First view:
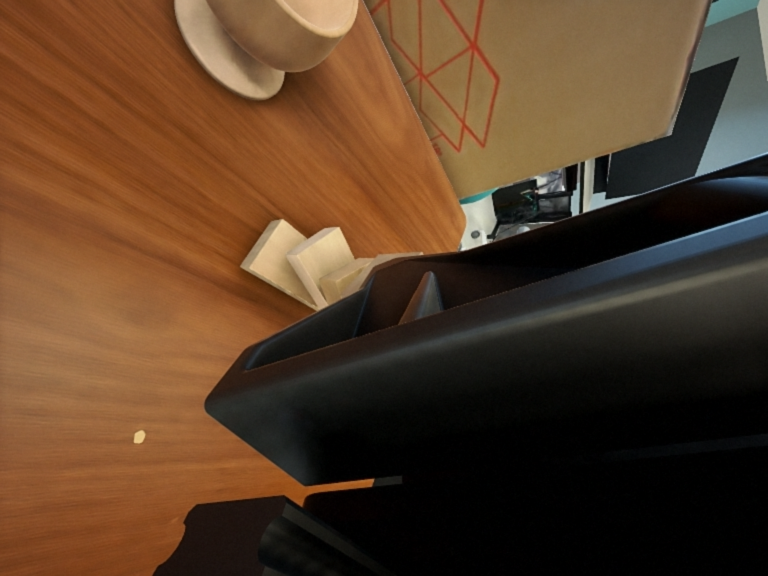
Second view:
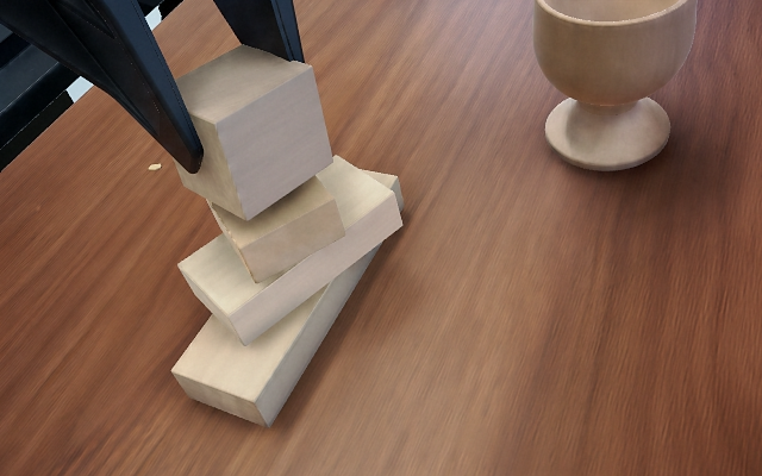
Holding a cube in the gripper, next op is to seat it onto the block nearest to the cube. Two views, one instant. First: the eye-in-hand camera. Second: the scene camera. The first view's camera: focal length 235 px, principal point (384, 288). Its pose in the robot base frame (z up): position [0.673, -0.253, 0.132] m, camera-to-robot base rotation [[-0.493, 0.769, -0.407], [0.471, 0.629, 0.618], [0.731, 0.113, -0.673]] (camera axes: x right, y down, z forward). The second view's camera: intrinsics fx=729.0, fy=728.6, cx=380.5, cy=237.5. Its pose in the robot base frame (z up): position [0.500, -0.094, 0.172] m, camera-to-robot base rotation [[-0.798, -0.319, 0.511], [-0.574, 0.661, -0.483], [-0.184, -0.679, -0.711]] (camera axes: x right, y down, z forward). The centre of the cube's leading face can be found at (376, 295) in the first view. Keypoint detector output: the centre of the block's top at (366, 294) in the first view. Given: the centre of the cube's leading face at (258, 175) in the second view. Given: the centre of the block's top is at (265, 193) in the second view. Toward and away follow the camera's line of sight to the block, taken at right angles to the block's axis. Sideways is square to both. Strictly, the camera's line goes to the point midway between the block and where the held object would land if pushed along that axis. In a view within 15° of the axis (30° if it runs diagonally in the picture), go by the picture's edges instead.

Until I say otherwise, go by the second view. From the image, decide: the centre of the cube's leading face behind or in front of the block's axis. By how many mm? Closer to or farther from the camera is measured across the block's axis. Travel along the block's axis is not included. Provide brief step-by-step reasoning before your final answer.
The second view: leading end at (258, 175), block at (265, 193)
The first view: leading end at (376, 295), block at (366, 294)
Let g be the gap along the axis, d the offset away from the second view's camera, and s the offset to the right in the second view
s ≈ 0.1 mm
In the second view it looks 5.2 mm out along the axis: 0.78 g + 0.63 d = 5.2
In the first view it looks 5.0 mm out along the axis: 0.69 g - 0.65 d - 0.32 s = 5.0
Solving: g = 7.0 mm, d = -0.4 mm
Final answer: in front, 0.4 mm

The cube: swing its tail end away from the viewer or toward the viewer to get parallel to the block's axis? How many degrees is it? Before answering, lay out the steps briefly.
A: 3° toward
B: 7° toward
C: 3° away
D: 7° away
If it were straight, the cube would be seen about 52° from end-on
It's seen about 59° from end-on
Its tail end leans 59 - 52 = 7° away from the viewer, so its leading end points toward the viewer
Final answer: B

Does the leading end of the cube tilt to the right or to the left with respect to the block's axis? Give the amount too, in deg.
left, 4°

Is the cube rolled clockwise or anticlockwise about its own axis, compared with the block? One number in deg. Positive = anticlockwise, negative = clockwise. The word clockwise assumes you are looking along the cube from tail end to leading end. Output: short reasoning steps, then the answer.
Across its leading end, its midline runs from (213, 204) to (300, 148)
Matched to the block, that would run from (205, 197) to (309, 153)
So it's rolled about 17° anticlockwise
Final answer: 17
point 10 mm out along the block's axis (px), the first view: (380, 297)
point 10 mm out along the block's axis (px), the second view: (254, 165)
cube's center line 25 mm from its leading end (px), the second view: (232, 91)
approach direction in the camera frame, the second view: [0.18, 0.68, 0.71]
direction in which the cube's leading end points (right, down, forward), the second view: [0.16, 0.77, 0.62]
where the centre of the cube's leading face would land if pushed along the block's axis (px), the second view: (266, 193)
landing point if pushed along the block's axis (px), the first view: (366, 294)

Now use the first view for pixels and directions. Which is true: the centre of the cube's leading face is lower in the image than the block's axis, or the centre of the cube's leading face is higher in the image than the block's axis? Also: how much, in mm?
higher, 0.2 mm
